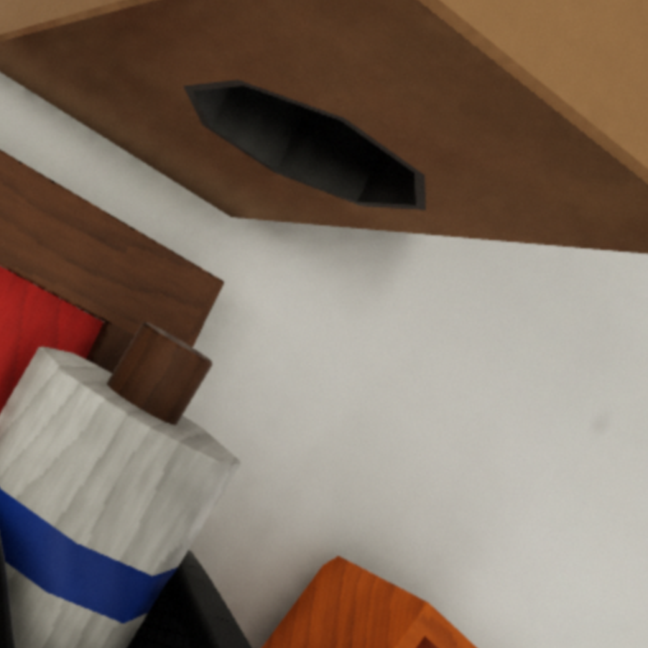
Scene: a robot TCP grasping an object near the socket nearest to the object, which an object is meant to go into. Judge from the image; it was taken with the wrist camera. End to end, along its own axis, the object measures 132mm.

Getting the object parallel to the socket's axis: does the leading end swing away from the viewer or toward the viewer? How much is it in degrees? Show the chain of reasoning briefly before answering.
If it were straight, the object would be seen about 85° from end-on
It's seen about 94° from end-on
Its tail end leans 94 - 85 = 9° away from the viewer, so its leading end points toward the viewer
=> away, 9°
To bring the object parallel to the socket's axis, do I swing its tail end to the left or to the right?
right
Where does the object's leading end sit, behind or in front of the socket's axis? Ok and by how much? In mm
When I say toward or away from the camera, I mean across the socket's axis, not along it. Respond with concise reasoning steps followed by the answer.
Leading end at [178, 341], socket at [304, 148]
Gap along the axis ≈ 26.6 mm
Pushed straight in, it lands at [283, 128]
Its miss has a component of 9.6 px toward the viewer
Scale that way ≈ 2.59 px/mm
Offset = 9.6 / 2.59 = 3.7 mm
=> in front, 3.7 mm
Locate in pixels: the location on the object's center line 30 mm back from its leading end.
[42, 569]
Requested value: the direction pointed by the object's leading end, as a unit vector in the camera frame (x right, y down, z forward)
[0.50, -0.86, -0.11]
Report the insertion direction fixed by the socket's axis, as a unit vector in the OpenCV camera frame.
[0.45, -0.89, 0.05]
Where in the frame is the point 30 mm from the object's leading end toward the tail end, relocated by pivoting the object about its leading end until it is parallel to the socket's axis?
[57, 588]
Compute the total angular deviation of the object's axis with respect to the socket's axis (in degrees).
10°
